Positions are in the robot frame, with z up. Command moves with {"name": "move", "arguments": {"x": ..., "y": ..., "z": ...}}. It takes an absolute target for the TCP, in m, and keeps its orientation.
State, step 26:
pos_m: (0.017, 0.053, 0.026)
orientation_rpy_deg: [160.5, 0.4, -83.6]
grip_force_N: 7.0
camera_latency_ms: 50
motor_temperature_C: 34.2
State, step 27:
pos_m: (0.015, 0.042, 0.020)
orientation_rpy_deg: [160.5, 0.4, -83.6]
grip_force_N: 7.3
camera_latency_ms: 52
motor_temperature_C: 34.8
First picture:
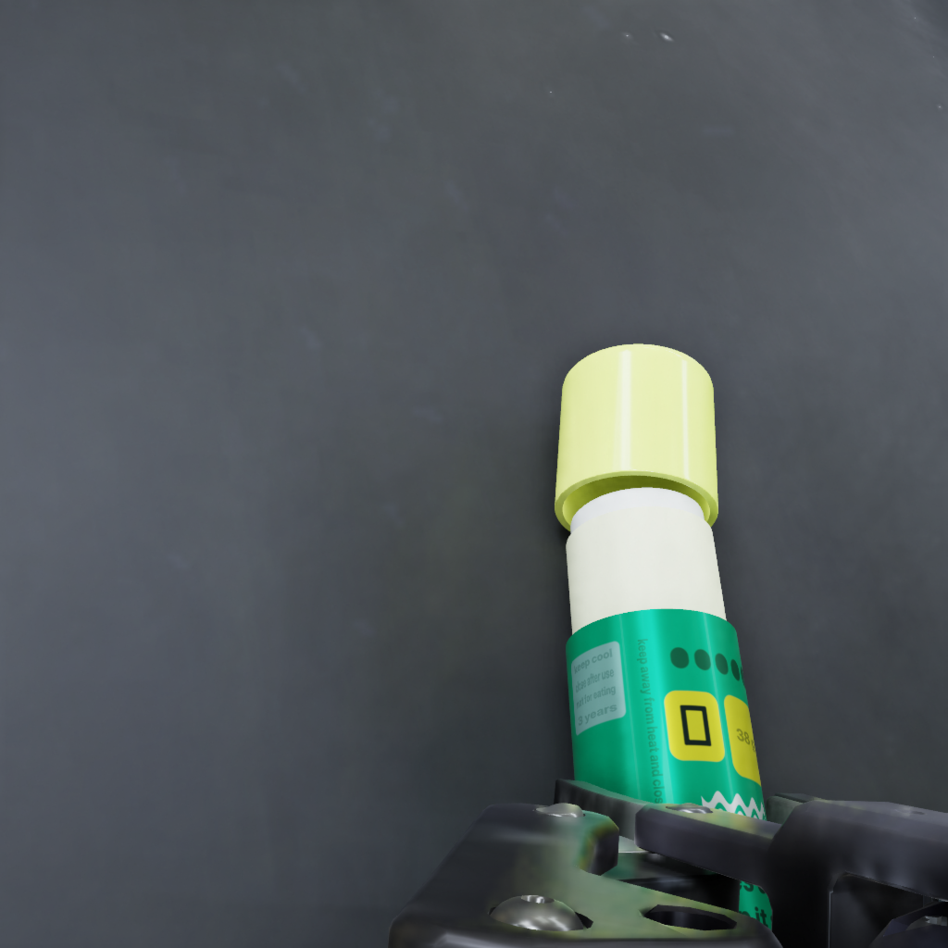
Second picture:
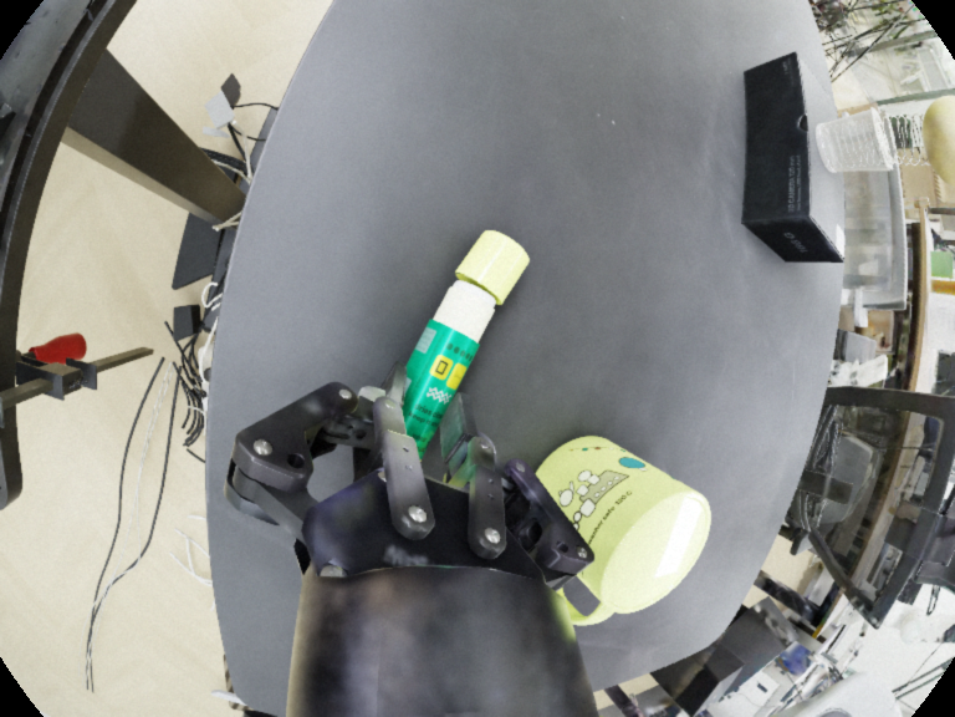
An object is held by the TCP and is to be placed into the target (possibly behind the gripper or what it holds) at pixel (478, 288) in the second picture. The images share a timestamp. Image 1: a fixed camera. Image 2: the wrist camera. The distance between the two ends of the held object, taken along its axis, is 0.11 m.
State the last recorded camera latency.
52 ms
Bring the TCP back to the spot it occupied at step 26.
{"name": "move", "arguments": {"x": 0.017, "y": 0.053, "z": 0.026}}
